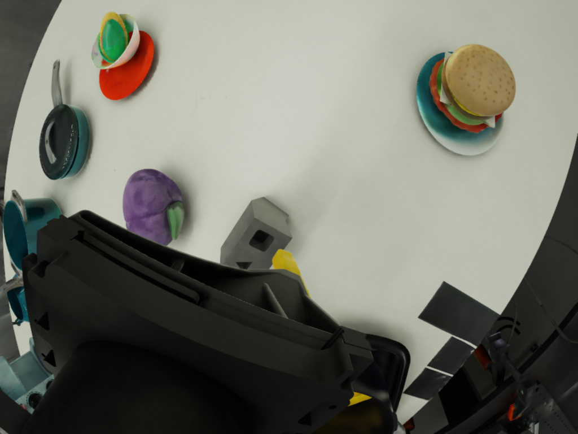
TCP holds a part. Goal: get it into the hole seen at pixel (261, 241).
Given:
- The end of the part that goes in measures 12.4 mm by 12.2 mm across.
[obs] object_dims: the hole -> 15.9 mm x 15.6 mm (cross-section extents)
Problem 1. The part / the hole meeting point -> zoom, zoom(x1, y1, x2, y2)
zoom(210, 200, 310, 300)
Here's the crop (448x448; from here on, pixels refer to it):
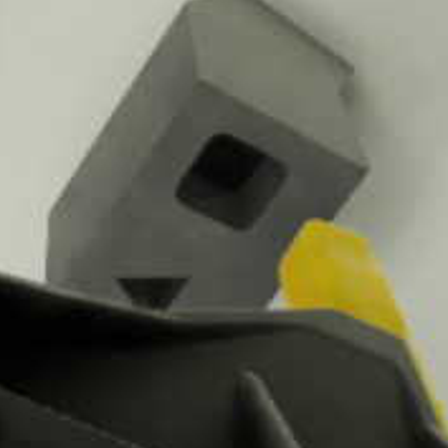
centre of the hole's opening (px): [231, 183]
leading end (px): [320, 248]
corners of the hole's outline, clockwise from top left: [217, 127], [294, 168], [245, 236], [168, 197]
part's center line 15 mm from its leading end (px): [339, 301]
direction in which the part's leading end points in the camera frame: [-0.21, -0.41, 0.89]
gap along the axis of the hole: 19 mm
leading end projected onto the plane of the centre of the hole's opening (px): [302, 190]
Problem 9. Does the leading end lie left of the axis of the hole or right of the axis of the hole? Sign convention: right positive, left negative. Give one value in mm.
+12
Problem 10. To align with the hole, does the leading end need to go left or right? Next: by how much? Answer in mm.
left, 12 mm
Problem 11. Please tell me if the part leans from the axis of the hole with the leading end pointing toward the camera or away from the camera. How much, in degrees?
0°
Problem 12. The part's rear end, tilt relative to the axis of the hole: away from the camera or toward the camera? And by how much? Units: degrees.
0°
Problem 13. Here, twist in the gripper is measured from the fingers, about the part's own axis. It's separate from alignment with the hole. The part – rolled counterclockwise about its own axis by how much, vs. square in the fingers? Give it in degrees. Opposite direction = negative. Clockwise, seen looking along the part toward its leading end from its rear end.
-2
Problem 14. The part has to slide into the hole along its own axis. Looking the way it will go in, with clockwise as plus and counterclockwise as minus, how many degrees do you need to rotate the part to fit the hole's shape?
+5°
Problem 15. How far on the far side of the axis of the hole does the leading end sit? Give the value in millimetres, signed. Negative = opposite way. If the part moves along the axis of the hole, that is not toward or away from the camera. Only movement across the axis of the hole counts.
+5
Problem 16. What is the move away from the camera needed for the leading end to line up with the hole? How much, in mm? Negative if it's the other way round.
-5
